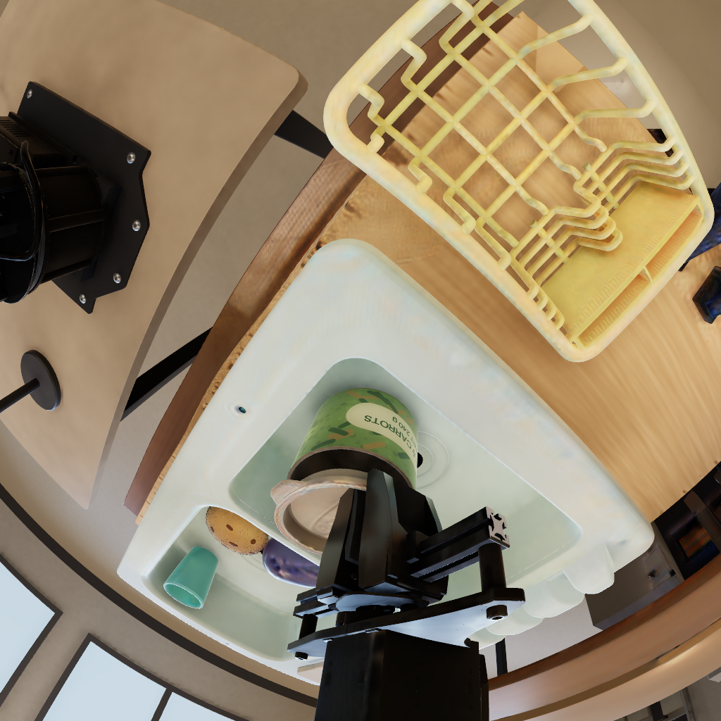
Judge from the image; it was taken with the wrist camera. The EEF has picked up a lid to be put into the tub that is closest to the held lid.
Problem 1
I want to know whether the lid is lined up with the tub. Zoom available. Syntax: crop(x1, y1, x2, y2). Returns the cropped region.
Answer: crop(280, 390, 480, 590)
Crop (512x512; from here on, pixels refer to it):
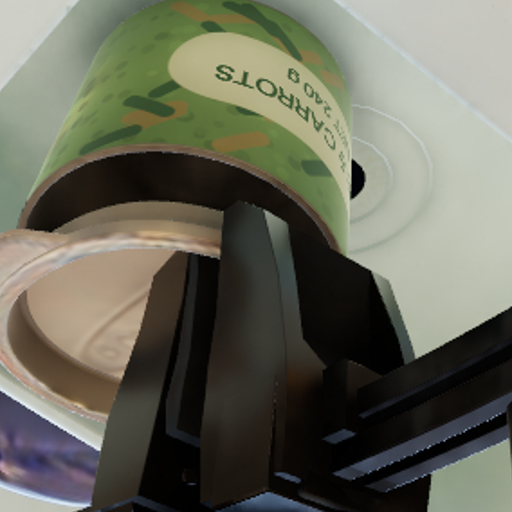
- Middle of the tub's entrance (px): [177, 278]
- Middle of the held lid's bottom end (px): [167, 304]
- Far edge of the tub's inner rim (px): [152, 373]
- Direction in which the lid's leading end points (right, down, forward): [0.07, -0.52, 0.85]
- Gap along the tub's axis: 7.1 mm
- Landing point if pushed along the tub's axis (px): [174, 278]
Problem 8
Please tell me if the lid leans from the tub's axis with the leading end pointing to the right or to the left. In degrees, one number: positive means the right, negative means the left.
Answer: -6
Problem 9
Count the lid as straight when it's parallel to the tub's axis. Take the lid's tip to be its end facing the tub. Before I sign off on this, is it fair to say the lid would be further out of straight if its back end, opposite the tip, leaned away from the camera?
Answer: Yes
